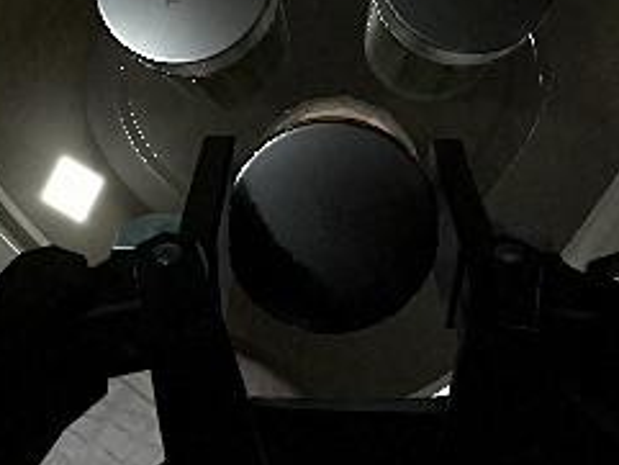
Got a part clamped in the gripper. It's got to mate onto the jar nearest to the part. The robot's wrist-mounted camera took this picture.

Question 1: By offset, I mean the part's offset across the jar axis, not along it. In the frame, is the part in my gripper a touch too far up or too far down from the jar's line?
down
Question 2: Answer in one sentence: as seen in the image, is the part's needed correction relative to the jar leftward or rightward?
Its needed correction is rightward.
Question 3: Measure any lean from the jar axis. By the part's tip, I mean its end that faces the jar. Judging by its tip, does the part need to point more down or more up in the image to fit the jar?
down
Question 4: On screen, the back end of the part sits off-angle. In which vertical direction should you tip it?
Up
